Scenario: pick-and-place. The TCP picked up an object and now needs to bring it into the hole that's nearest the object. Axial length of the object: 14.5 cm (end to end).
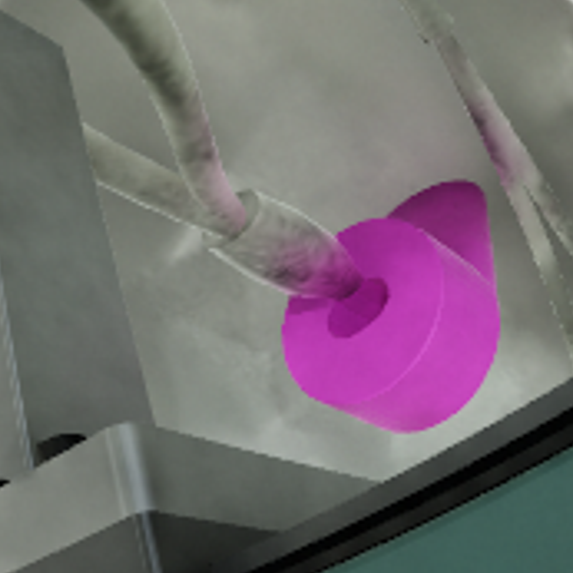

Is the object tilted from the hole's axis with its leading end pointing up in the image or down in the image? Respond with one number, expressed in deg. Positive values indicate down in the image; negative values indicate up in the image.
-1
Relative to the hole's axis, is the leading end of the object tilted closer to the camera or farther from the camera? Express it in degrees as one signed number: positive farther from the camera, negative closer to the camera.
6
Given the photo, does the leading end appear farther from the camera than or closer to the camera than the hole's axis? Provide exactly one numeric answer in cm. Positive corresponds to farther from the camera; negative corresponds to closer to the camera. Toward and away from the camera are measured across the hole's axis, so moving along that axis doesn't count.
0.41
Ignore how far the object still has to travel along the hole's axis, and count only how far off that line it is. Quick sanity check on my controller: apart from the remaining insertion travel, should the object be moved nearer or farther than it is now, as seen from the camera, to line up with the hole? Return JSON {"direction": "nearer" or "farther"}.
{"direction": "nearer"}
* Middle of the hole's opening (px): (357, 308)
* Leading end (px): (347, 285)
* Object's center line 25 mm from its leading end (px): (265, 239)
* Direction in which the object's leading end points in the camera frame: [0.69, 0.42, 0.58]
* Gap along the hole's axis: 0.11 cm
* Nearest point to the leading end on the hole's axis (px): (354, 306)
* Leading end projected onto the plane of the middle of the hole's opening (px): (351, 287)
